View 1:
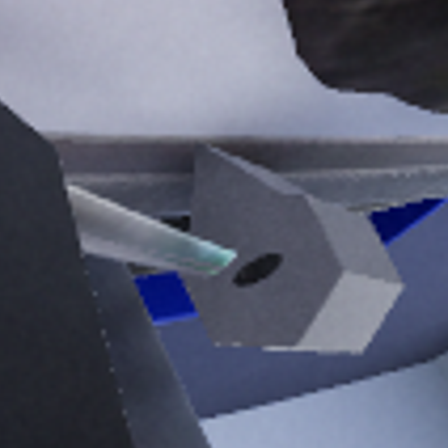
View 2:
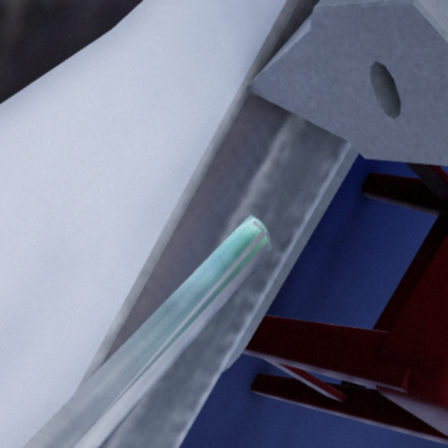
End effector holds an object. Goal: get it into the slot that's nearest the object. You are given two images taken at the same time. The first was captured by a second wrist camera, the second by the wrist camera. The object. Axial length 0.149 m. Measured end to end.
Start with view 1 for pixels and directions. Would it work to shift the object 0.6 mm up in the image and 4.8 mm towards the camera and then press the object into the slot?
No. That move goes the wrong way. Tilt the object's rear end 4 deg towards the camera, pivoting on its leading end. Shift the object 0.6 mm up in the image and 4.8 mm away from the camera. Then guide it straight in.
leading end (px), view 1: [218, 264]
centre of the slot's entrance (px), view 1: [257, 269]
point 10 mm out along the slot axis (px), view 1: [239, 265]
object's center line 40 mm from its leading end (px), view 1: [99, 230]
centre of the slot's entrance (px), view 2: [385, 90]
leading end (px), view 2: [264, 228]
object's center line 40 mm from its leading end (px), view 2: [86, 423]
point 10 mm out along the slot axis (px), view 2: [343, 139]
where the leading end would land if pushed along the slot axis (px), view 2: [400, 73]
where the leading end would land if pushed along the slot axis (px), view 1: [280, 278]
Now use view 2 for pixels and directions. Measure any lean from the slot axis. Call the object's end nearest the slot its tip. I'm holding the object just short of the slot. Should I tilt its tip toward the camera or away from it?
Away from the camera.
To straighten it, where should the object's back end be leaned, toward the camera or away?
It should be leaned toward the camera.
